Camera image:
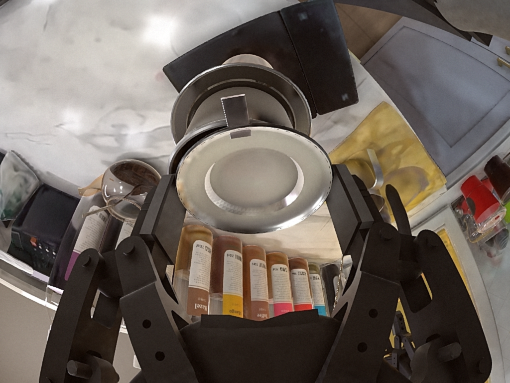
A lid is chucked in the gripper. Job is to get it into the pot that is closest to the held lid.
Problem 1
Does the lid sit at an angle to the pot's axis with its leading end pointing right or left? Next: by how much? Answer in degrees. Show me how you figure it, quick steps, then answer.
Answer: Leading end at (253, 178)
10 mm back along its center line: (254, 194)
If it were straight, that would be at (254, 194)
The difference has a component of 0.2 px right
At about 2.22 px/mm, that's 0.2 / 2.22 = 0.1 mm
Its tail end leans asin(0.1 / 10) = 1° that way, so its leading end points left
Answer: 1° left

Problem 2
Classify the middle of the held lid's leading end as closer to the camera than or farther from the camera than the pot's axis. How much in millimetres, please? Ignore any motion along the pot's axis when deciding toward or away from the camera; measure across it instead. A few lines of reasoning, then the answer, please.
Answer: Leading end at (253, 178), pot at (239, 185)
Gap along the axis ≈ 1.0 mm
Pushed straight in, it lands at (253, 176)
Its miss has a component of 8.5 px closer to the camera
Scale that way ≈ 1.41 px/mm
Offset = 8.5 / 1.41 = 6.0 mm
Answer: 6.0 mm closer
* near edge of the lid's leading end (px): (254, 140)
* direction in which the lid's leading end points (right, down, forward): [-0.04, -0.76, 0.65]
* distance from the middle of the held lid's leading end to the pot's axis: 9.2 mm
